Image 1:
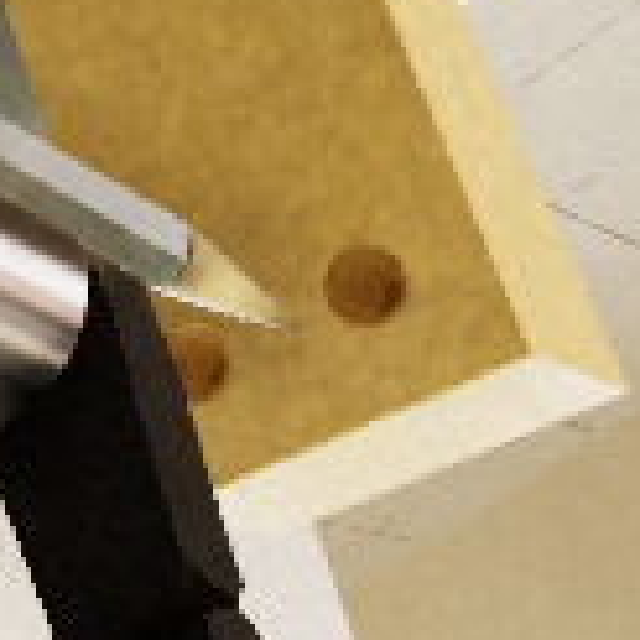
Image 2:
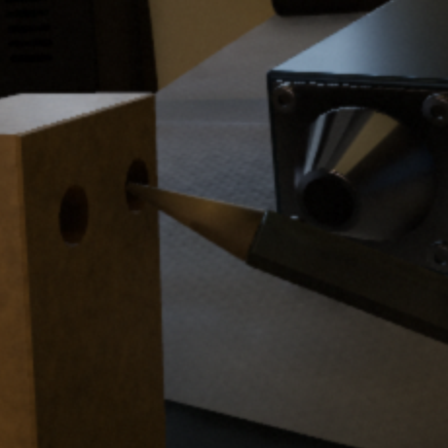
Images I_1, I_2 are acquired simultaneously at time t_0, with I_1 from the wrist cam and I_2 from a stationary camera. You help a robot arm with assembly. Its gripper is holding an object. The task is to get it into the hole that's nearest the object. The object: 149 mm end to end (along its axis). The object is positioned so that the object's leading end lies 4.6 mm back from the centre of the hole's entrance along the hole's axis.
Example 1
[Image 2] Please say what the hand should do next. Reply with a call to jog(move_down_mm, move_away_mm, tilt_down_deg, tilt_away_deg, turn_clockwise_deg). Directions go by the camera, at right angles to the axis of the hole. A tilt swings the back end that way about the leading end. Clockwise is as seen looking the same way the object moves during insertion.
jog(4.1, -5.0, -18, -17, 0)
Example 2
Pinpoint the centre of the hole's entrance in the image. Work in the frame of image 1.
[364, 284]
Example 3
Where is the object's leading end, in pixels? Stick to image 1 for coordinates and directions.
[296, 329]
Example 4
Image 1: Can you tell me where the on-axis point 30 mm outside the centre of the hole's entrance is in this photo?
[202, 221]
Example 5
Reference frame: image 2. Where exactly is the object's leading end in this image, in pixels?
[127, 186]
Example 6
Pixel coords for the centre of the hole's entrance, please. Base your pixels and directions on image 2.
[74, 215]
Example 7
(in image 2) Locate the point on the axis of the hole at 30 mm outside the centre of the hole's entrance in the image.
[330, 235]
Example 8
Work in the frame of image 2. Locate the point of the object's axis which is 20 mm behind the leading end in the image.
[287, 247]
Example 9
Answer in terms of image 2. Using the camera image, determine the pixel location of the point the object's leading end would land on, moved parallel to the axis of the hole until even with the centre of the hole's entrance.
[94, 184]
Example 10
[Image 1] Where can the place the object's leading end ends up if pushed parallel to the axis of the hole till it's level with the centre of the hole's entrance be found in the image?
[319, 337]
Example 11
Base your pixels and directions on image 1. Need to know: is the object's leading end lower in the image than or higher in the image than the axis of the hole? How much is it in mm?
6.0 mm lower
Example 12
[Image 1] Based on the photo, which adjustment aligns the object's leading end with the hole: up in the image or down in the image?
up
